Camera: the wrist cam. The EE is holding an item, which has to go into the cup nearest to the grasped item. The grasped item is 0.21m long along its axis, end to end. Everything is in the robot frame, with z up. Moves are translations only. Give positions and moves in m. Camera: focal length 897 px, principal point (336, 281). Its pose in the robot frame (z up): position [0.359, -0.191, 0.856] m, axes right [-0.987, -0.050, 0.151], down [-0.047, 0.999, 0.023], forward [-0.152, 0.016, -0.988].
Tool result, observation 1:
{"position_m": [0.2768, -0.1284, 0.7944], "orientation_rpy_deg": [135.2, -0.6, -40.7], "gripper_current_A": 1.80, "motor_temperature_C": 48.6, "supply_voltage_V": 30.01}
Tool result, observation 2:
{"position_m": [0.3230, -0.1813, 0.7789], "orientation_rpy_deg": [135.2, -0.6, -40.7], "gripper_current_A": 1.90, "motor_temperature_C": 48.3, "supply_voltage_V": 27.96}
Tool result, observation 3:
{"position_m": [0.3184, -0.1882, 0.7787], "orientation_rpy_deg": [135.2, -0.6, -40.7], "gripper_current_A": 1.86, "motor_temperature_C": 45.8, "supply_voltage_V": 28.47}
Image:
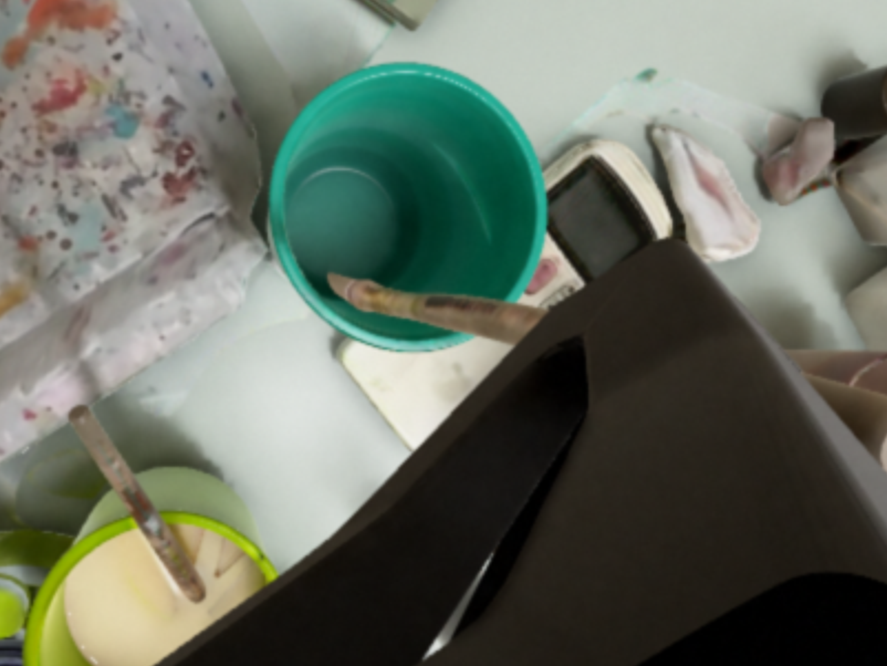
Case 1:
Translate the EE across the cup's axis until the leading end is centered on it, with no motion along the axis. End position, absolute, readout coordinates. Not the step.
[0.2933, -0.2110, 0.7787]
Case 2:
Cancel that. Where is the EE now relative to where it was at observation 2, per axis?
[-0.0046, -0.0069, -0.0002]
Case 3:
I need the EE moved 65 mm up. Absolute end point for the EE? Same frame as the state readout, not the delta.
[0.3184, -0.1882, 0.8437]
